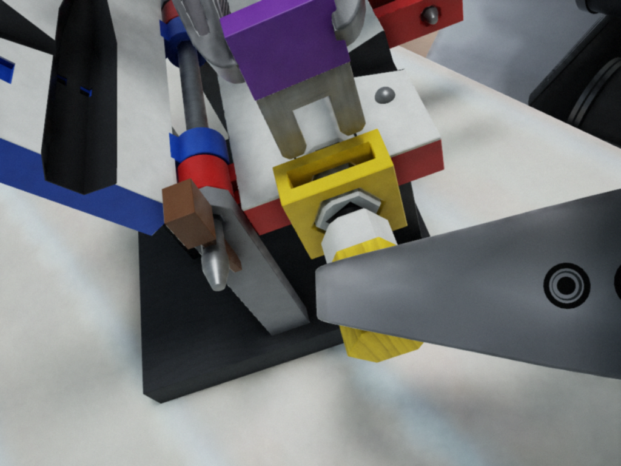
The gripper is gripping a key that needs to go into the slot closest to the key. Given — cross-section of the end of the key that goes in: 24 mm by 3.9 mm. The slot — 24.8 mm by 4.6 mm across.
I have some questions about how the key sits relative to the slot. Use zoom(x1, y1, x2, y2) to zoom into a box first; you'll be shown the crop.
zoom(210, 0, 490, 280)
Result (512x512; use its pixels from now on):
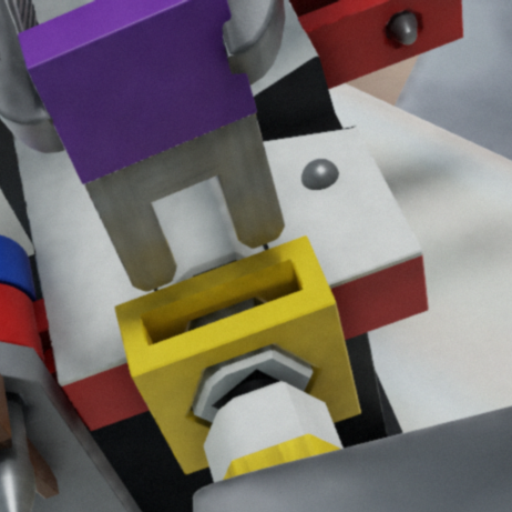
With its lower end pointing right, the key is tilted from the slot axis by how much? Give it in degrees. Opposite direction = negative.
0
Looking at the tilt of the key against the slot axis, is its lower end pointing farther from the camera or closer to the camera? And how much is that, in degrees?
Closer, 1°
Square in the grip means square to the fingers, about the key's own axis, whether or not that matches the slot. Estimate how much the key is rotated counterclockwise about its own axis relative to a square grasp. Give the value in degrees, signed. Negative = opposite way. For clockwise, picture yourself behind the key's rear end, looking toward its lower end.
7
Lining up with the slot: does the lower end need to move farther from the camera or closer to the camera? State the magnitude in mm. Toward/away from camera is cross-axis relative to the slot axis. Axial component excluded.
Closer, 4 mm
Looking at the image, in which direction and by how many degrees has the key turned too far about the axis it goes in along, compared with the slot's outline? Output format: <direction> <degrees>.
counterclockwise 2
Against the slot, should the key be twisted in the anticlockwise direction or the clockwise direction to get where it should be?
clockwise
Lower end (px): (210, 261)
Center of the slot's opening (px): (219, 302)
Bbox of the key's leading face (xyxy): [139, 227, 283, 296]
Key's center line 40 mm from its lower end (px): (123, 28)
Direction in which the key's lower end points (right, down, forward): [0.28, 0.55, 0.79]
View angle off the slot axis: 42°
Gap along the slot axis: 5 mm
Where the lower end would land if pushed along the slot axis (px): (218, 283)
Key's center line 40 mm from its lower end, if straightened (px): (125, 31)
